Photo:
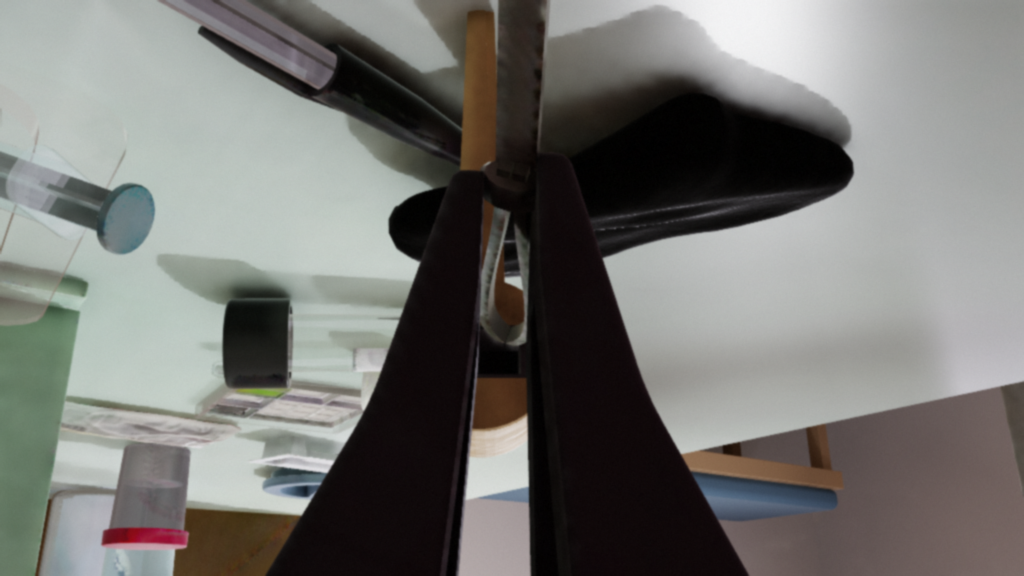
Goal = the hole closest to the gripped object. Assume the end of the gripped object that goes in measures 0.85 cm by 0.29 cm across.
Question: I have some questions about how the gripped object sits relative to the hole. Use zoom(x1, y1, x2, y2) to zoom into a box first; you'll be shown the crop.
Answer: zoom(430, 220, 640, 430)
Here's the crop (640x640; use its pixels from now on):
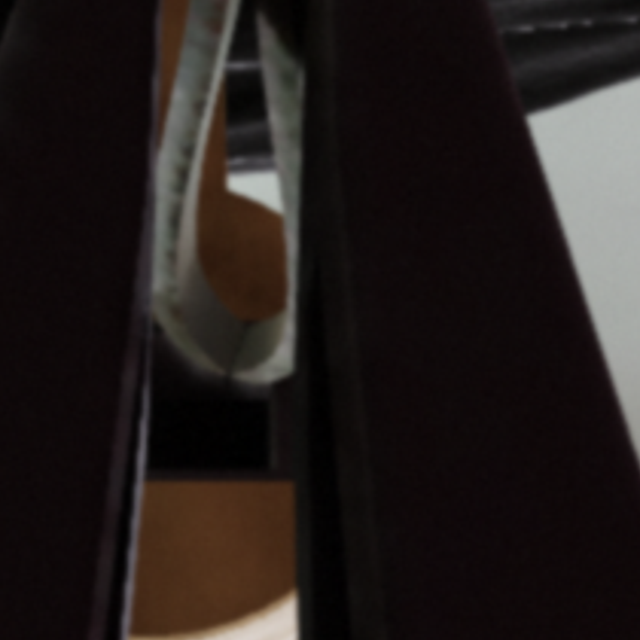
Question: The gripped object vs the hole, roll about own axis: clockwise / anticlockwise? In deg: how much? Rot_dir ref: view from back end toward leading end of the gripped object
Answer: Clockwise, 18.8°
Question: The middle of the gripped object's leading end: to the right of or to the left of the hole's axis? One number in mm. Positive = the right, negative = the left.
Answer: 4.4
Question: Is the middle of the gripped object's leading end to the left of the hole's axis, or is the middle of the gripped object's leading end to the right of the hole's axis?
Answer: Right
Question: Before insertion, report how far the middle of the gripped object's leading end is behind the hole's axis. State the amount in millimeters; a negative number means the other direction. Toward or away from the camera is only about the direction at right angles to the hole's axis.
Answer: 0.3
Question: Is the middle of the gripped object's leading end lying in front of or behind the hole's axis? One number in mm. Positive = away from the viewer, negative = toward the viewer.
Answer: 0.3
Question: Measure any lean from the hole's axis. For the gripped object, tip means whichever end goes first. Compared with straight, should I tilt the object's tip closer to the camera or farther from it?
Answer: Farther from the camera.
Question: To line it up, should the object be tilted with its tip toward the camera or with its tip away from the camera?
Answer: Tilt it 7.3° with its tip away from the camera.
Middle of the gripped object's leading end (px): [237, 350]
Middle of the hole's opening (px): [151, 400]
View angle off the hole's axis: 17.1°
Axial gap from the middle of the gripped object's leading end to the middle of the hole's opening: 7.5 mm
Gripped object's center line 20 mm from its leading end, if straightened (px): [244, 207]
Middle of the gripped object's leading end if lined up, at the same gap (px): [149, 356]
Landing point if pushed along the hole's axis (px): [235, 395]
